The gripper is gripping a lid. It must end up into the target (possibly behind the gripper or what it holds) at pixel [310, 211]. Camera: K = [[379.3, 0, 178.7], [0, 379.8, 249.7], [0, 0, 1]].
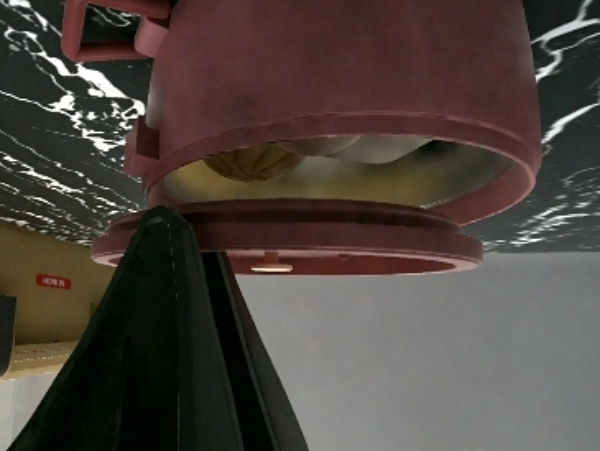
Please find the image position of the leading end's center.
(265, 235)
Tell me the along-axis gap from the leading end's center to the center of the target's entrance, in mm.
11
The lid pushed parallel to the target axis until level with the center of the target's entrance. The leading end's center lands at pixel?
(266, 210)
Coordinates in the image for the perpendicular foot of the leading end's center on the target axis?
(310, 236)
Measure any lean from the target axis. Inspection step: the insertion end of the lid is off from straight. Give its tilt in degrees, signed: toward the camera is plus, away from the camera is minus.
4°
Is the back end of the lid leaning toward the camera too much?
No
